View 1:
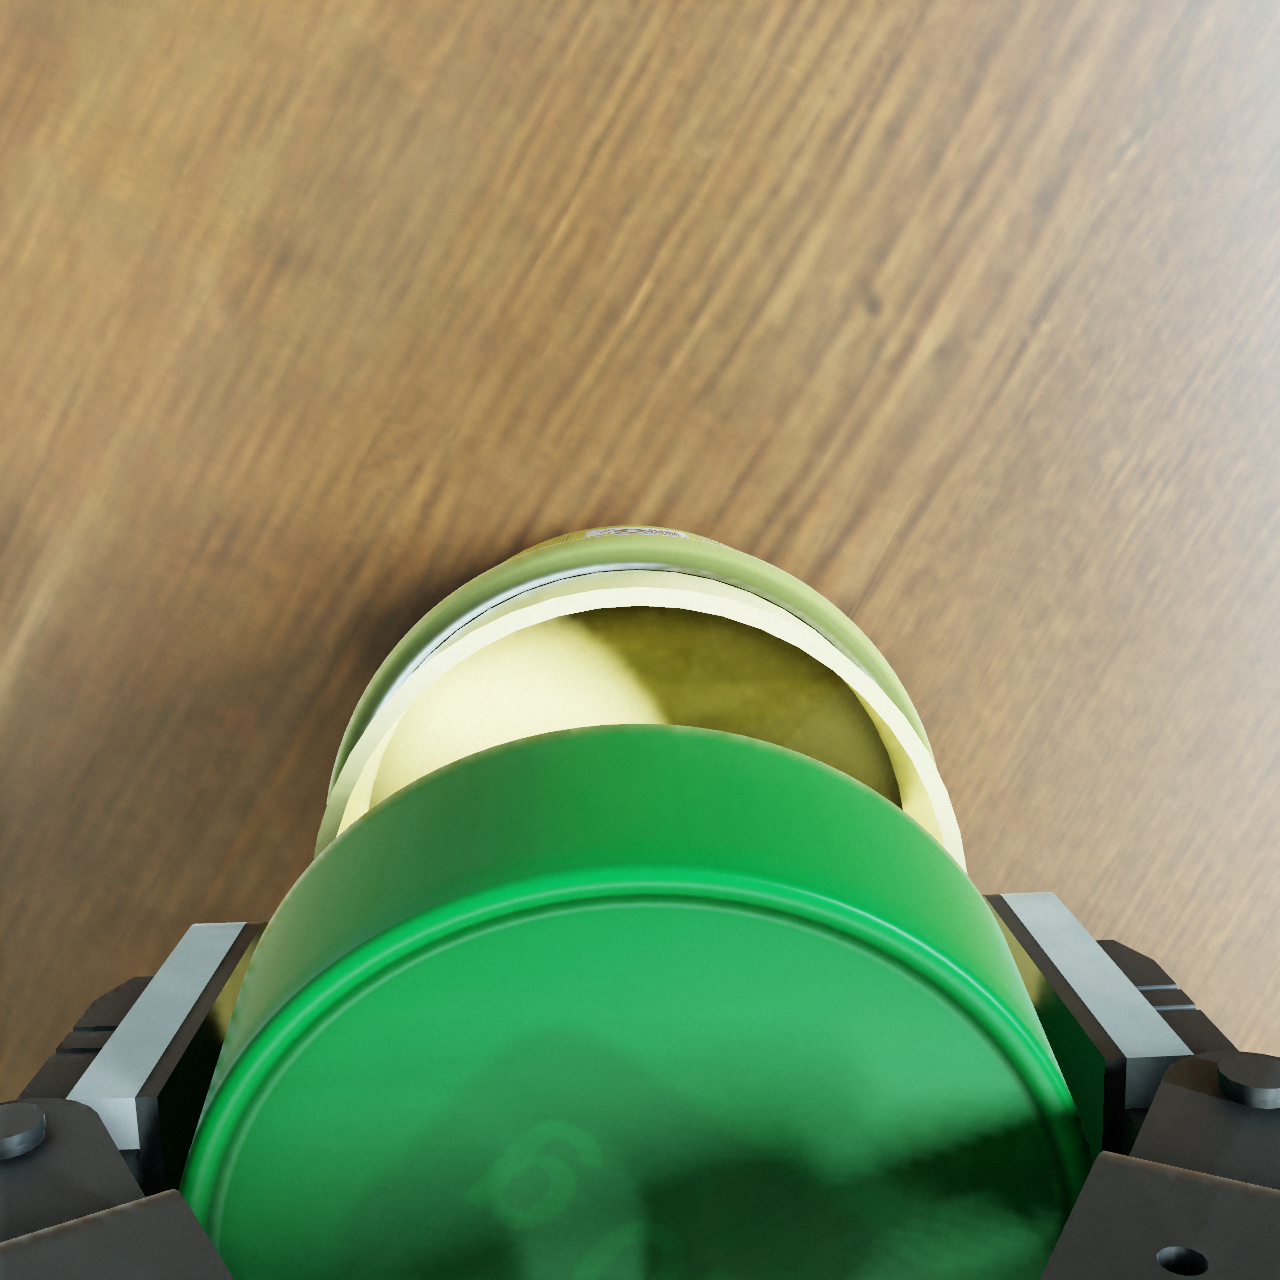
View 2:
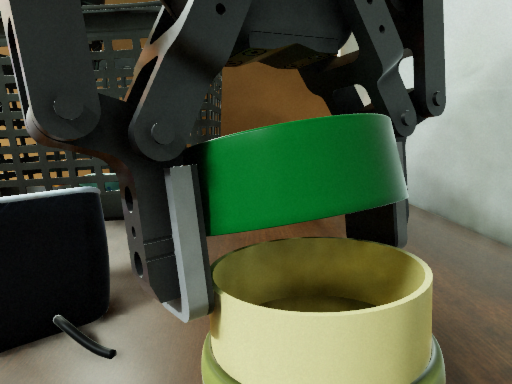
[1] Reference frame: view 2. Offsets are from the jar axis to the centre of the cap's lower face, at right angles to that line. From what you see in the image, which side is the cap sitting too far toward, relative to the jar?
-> The left
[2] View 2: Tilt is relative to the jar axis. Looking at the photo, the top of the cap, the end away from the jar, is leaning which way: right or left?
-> left
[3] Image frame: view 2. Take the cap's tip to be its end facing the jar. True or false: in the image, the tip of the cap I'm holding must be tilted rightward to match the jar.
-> False
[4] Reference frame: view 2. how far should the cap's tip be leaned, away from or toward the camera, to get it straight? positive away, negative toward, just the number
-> +9.1°
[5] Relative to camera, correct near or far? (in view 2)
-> Near
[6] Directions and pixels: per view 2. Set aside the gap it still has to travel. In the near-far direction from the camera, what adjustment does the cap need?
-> Move it nearer the camera.
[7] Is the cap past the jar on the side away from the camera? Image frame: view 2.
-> Yes
